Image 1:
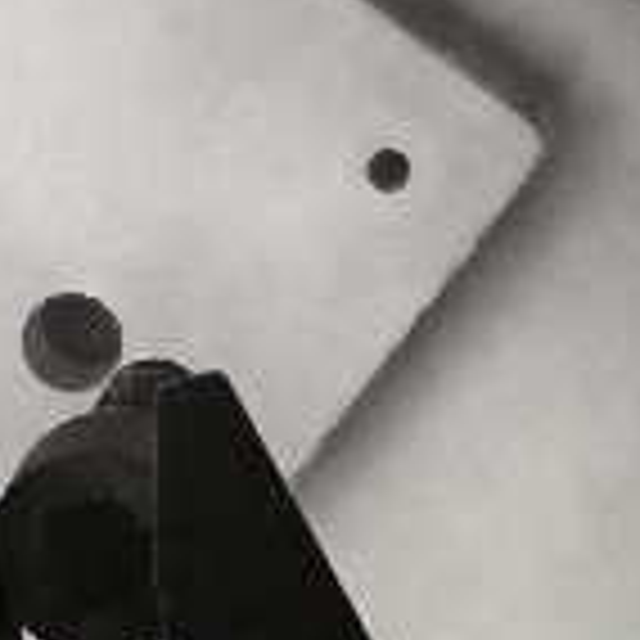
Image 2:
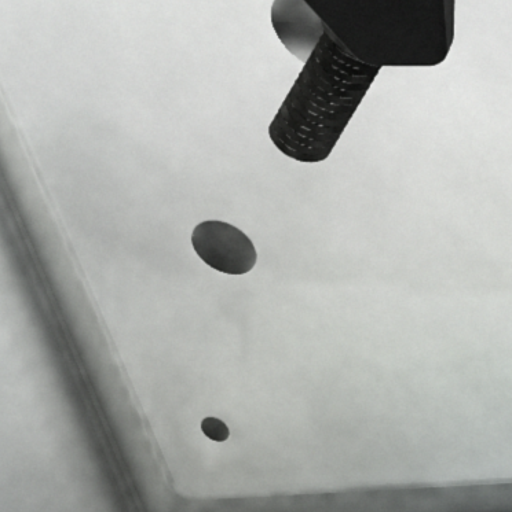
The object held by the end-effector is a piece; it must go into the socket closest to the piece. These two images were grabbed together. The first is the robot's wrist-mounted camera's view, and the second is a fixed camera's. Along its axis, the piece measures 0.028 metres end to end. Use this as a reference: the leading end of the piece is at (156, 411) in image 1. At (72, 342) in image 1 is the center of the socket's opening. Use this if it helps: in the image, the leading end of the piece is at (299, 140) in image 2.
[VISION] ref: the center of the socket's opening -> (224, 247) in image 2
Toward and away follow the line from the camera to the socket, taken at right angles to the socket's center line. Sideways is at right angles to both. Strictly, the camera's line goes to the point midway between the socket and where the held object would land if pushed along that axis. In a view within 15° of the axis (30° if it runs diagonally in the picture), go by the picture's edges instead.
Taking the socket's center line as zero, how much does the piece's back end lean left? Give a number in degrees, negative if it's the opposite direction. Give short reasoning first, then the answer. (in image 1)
Leading end at (156, 411)
20 mm back along its center line: (117, 507)
If it were straight, that would be at (116, 504)
The difference has a component of 2.5 px right
At about 16.4 px/mm, that's 2.5 / 16.4 = 0.2 mm
Its back end leans asin(0.2 / 20) = 1° that way, so its leading end points left
=> -1
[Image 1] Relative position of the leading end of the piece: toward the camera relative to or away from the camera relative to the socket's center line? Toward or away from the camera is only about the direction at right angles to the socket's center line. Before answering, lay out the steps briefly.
Image 1: leading end at (156, 411), socket at (72, 342)
Image 2: leading end at (299, 140), socket at (224, 247)
Let g be the gap along the axis, d the offset away from image 1's camera, and s the offset to the right in image 1
s ≈ 8.4 mm
In image 1 it looks 0.8 mm out along the axis: 0.29 g + 0.95 d - 0.08 s = 0.8
In image 2 it looks 15.9 mm out along the axis: 0.75 g + 0.41 d - 0.51 s = 15.9
Solving: g = 31.3 mm, d = -8.0 mm
=> toward
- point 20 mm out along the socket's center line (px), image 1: (30, 405)
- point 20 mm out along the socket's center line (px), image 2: (286, 144)
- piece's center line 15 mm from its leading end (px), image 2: (348, 57)
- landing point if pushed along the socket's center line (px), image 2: (200, 303)
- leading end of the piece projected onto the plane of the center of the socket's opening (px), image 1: (199, 311)
